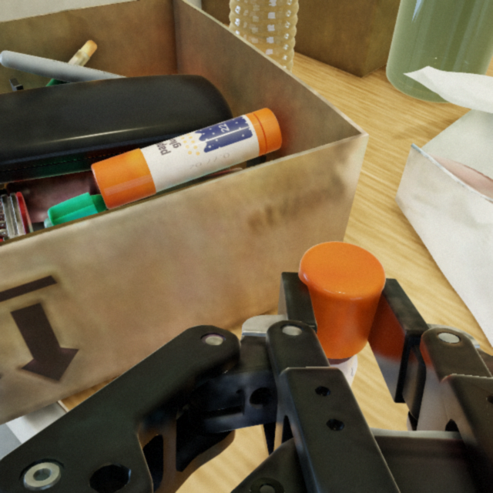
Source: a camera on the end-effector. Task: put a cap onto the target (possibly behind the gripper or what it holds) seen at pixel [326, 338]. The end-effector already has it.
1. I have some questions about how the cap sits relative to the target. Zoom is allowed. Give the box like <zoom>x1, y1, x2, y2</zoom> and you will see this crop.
<zoom>220, 220, 400, 400</zoom>
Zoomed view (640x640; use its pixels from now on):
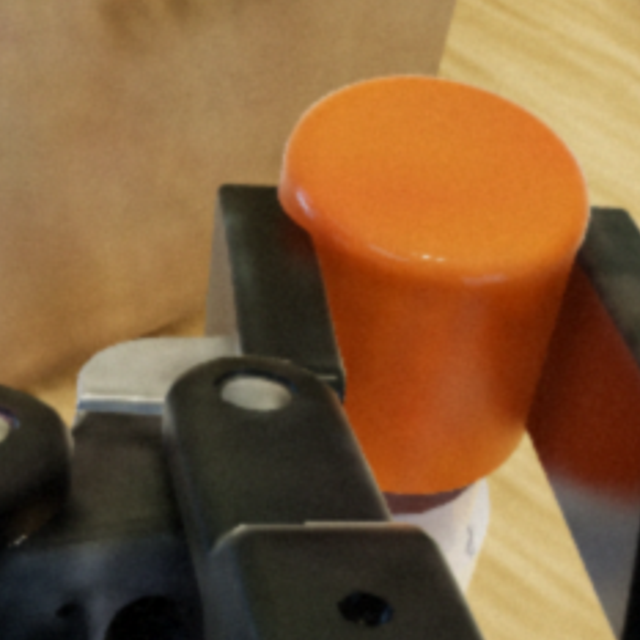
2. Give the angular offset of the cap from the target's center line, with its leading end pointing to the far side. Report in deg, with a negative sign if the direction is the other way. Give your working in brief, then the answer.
If it were straight, the cap would be seen about 38° from end-on
It's seen about 43° from end-on
Its tail end leans 43 - 38 = 5° to the far side, so its leading end points to the near side
=> -5
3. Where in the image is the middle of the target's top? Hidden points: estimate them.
[380, 419]
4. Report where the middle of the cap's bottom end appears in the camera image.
[388, 383]
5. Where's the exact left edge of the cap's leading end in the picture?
[251, 347]
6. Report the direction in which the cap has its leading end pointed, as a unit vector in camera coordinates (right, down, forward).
[-0.06, 0.77, 0.64]
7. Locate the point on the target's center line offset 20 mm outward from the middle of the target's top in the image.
[412, 288]
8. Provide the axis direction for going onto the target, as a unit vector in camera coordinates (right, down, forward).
[-0.03, 0.71, 0.70]
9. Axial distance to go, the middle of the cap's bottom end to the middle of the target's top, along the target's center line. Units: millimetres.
5.9 mm
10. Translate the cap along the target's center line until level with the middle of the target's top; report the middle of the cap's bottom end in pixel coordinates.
[379, 420]
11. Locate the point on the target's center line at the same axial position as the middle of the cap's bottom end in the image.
[389, 383]
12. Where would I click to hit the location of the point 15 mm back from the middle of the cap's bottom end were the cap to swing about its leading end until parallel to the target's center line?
[412, 282]
